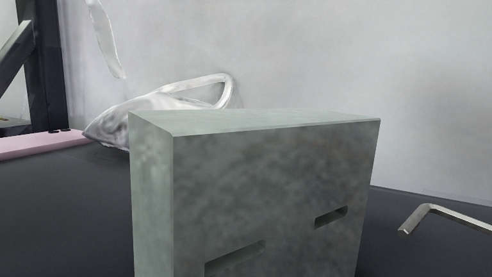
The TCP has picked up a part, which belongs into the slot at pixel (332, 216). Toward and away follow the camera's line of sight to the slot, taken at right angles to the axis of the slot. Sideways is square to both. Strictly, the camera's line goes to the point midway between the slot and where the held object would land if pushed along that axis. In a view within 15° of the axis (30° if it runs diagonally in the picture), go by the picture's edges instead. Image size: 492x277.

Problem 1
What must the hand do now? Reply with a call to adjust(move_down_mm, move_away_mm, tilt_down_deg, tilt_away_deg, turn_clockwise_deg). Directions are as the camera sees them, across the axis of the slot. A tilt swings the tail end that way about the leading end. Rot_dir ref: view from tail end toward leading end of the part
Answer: adjust(9.5, 10.6, -1, -5, 9)
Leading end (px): [411, 216]
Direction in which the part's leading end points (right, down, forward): [-0.64, -0.26, 0.72]
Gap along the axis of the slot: 24 mm
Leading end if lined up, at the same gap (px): [409, 256]
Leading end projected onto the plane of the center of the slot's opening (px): [327, 182]
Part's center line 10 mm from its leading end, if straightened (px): [461, 236]
